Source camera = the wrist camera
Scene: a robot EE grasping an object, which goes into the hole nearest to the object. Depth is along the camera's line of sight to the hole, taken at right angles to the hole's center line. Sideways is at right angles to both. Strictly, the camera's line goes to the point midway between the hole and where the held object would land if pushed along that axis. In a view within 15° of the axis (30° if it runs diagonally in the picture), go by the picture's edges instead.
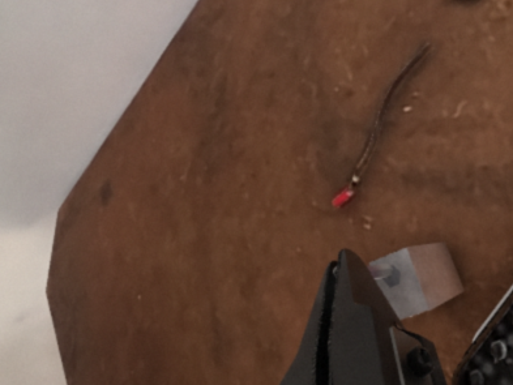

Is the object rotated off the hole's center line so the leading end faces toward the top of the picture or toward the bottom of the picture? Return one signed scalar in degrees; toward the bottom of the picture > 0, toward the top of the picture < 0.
2.5
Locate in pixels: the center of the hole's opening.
(391, 275)
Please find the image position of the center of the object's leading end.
(386, 270)
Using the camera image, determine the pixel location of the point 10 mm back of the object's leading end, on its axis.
(372, 272)
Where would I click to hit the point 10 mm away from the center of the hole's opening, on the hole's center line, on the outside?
(377, 279)
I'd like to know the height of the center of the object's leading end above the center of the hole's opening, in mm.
2.5 mm
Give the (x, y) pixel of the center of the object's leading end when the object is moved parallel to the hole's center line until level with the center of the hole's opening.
(389, 269)
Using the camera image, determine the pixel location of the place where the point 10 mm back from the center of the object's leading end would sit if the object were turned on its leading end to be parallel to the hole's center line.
(372, 273)
